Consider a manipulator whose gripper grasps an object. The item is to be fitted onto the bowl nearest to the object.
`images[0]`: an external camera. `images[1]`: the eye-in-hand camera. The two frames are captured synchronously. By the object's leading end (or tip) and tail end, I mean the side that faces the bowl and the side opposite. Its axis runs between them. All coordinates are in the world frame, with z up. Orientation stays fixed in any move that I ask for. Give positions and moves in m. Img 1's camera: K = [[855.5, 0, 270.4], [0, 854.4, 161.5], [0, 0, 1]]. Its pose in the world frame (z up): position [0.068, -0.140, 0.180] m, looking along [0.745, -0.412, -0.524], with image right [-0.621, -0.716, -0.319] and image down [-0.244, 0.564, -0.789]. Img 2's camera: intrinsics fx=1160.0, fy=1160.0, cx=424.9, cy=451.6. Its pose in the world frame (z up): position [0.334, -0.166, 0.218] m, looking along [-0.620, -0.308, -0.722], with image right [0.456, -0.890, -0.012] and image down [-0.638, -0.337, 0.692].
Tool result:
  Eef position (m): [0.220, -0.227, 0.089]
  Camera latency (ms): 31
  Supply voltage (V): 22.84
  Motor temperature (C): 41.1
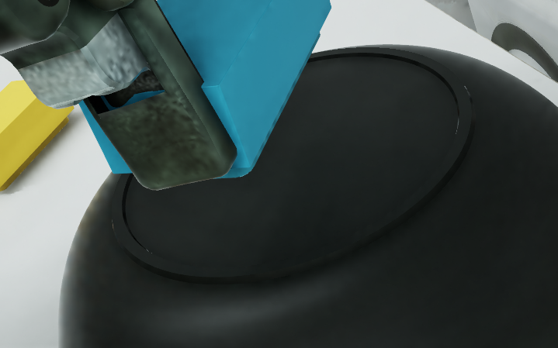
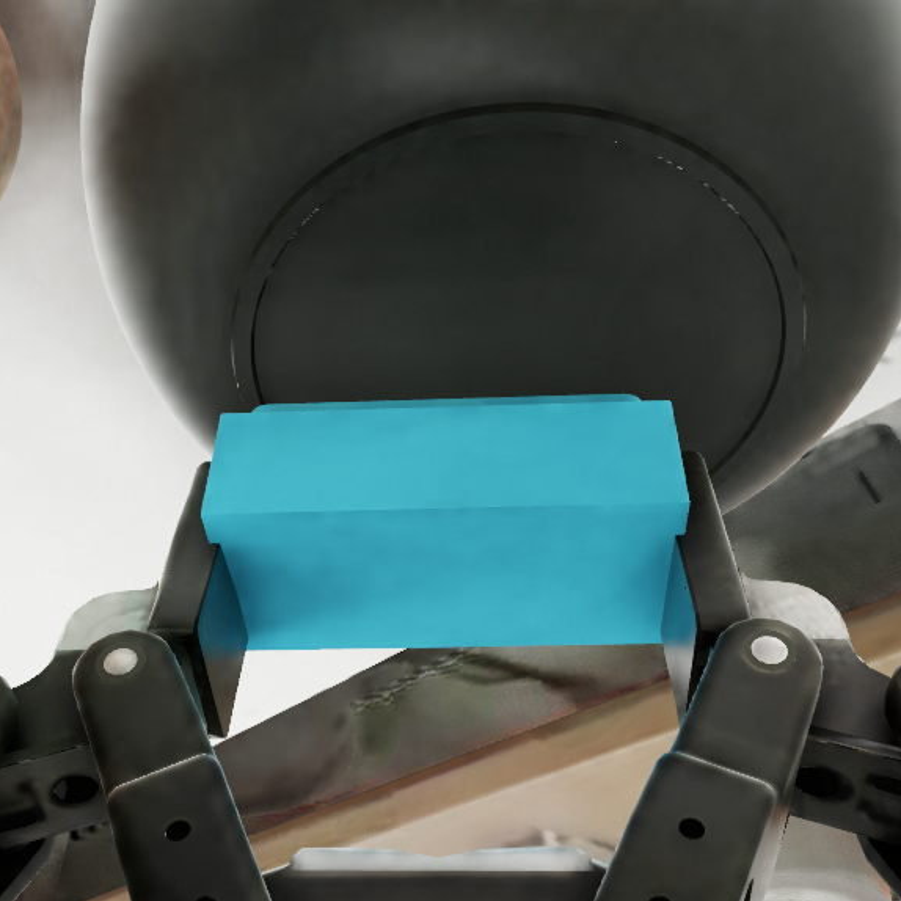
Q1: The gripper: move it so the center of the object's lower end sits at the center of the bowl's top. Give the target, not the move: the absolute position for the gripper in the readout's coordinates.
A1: [0.225, -0.237, 0.067]
